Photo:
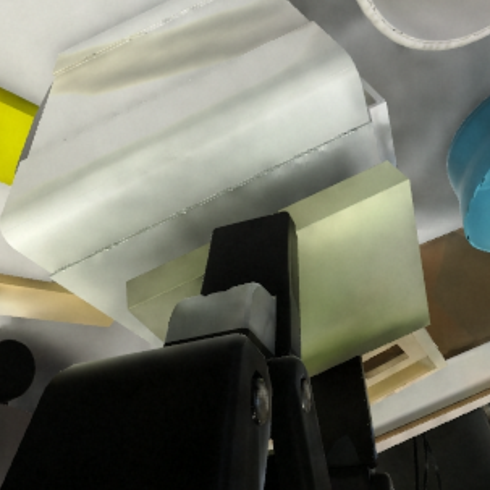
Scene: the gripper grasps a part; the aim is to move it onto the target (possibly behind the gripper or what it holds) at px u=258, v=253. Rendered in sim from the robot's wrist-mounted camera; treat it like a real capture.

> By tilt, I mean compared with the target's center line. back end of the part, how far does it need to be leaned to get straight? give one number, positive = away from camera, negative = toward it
+4°
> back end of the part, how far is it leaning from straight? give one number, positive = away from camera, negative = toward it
-4°
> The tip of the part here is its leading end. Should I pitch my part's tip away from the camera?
No.
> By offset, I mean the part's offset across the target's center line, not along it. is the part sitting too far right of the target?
yes
